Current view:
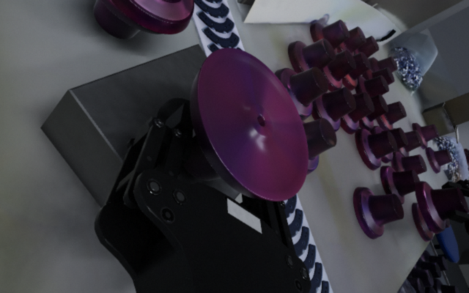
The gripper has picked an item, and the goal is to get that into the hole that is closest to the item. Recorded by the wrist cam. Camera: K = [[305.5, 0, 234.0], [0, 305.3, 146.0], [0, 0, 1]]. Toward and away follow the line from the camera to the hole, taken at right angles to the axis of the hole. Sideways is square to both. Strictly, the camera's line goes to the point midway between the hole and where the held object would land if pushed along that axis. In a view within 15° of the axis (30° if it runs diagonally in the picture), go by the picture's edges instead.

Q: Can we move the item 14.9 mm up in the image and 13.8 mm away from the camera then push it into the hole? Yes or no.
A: Yes. It's already straight, so go ahead.
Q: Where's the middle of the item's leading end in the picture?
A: (202, 150)
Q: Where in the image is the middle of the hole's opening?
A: (188, 130)
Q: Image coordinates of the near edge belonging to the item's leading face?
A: (181, 163)
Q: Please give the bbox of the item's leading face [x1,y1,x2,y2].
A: [176, 122, 225, 181]
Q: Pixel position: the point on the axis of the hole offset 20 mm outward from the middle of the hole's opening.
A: (207, 118)
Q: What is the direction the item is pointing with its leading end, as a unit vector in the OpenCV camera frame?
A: [-0.70, 0.33, 0.64]
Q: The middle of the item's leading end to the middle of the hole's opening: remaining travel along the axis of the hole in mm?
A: 16.0 mm
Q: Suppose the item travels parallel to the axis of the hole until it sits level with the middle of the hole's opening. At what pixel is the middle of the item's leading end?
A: (186, 159)
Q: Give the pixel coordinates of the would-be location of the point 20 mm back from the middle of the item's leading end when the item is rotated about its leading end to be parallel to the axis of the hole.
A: (224, 139)
